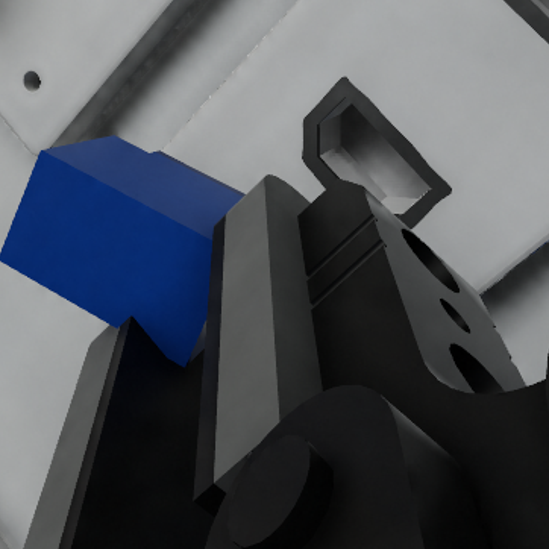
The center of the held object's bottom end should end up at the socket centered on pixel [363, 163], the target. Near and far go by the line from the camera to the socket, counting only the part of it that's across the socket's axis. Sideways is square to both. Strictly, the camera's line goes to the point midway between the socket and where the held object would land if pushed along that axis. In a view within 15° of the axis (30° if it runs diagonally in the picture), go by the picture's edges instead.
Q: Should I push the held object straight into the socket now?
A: No. Tilt the held object's back end 9 degrees further from the camera, pivoting on its leading end. Turn it 22 degrees clockwise, as seen from its back end. Move the held object 5 mm toward the bottom of the picture and 9 mm nearer to the camera. Then push it straight in.
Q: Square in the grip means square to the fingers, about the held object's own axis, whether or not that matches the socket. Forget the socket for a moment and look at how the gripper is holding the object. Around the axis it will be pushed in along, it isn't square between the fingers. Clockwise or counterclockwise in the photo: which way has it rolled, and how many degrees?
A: counterclockwise, 22 degrees
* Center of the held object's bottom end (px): [204, 208]
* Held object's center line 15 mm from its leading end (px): [156, 233]
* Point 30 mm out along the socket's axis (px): [289, 212]
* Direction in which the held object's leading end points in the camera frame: [0.28, -0.04, 0.96]
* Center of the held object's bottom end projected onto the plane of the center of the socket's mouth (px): [298, 159]
